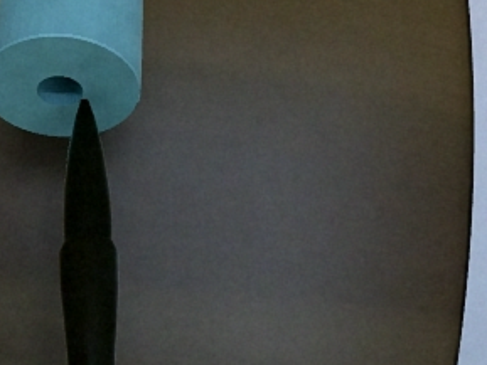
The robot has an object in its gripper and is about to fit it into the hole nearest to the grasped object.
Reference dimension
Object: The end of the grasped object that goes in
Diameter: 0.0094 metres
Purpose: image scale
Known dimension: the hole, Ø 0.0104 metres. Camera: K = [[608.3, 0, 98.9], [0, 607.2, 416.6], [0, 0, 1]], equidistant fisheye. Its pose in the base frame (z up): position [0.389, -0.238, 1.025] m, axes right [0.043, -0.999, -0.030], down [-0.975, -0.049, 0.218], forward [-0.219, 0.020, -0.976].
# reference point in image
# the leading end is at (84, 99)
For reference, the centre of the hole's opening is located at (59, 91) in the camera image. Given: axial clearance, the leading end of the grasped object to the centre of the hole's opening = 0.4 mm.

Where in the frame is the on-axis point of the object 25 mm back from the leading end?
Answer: (86, 190)
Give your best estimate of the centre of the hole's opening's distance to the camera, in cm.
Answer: 14.2 cm
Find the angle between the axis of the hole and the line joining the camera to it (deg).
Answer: 48.8
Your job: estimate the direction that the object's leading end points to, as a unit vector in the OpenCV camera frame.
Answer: [-0.03, -0.99, 0.17]
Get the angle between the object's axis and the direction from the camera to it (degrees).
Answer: 50.4
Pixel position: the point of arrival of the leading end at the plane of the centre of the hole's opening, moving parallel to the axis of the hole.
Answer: (84, 98)
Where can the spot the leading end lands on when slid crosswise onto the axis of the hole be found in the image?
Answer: (59, 92)
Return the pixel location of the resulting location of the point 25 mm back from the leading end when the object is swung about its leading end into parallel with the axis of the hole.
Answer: (76, 189)
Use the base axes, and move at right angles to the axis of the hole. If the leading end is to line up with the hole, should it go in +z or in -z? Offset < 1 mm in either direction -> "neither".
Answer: +z
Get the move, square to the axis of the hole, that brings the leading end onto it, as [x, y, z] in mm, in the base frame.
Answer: [0.9, 5.4, 2.1]
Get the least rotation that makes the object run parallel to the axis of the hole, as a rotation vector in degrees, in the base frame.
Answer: [-2, 1, -4]
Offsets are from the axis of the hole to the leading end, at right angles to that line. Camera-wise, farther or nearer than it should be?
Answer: Farther
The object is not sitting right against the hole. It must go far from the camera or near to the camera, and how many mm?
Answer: Near to the camera, by 1.7 mm.
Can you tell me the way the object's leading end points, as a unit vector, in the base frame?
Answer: [0.92, 0.08, -0.38]
